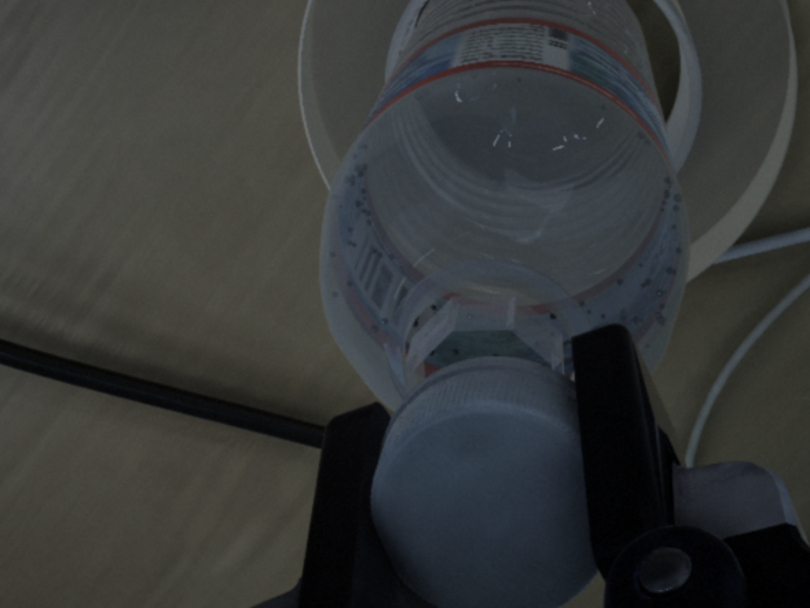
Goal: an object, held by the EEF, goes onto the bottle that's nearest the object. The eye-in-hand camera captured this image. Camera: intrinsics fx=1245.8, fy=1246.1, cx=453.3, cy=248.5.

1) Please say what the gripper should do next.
Tilt the object's rear end 2.9° right and 5.9° away from the camera, pivoting on its leading end. Shift the object 3 mm left and 4 mm away from the camera. Then push it straight on.
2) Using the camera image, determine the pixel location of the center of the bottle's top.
(484, 391)
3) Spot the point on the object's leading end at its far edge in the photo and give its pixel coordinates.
(487, 573)
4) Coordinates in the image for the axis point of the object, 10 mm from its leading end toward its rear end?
(492, 508)
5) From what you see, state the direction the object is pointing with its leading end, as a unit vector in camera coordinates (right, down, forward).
[0.13, -0.28, 0.95]
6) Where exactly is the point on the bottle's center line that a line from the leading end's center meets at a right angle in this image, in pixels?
(470, 495)
